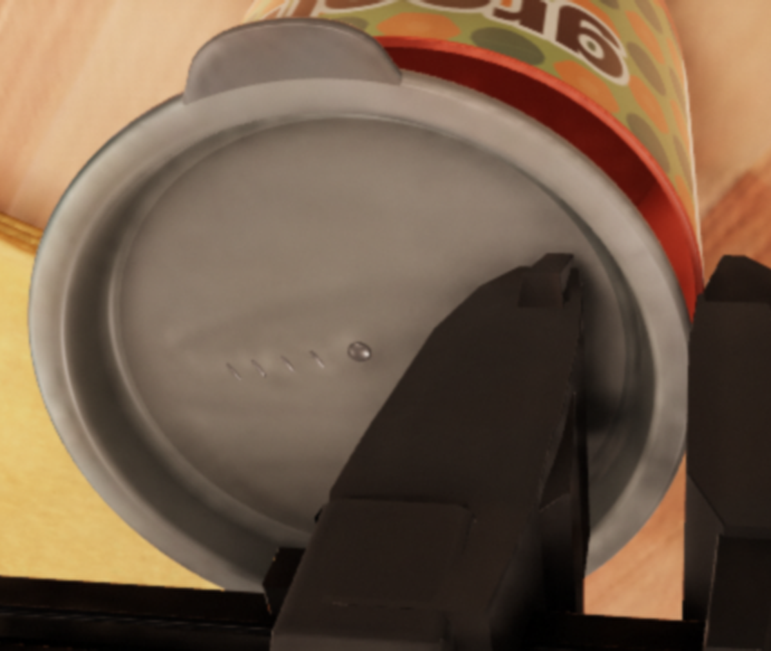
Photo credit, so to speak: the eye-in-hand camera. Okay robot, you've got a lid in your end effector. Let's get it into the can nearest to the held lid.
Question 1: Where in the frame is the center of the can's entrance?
x=416, y=306
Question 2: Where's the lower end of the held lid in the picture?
x=372, y=353
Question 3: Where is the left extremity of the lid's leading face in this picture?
x=104, y=282
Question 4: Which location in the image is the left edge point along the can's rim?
x=139, y=235
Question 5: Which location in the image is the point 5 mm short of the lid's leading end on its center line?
x=363, y=380
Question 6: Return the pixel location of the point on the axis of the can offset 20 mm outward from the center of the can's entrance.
x=388, y=425
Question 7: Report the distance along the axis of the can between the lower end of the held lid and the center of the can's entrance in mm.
10.5 mm
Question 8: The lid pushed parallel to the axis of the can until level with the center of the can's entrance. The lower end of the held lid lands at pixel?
x=388, y=295
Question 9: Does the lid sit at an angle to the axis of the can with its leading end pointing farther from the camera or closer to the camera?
Farther
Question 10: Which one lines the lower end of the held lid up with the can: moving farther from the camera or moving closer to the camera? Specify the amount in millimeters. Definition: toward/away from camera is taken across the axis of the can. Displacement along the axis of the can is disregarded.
Farther, 0.5 mm
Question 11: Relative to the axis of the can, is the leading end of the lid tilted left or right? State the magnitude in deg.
Right, 1°
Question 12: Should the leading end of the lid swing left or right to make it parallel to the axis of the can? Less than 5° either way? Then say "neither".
neither
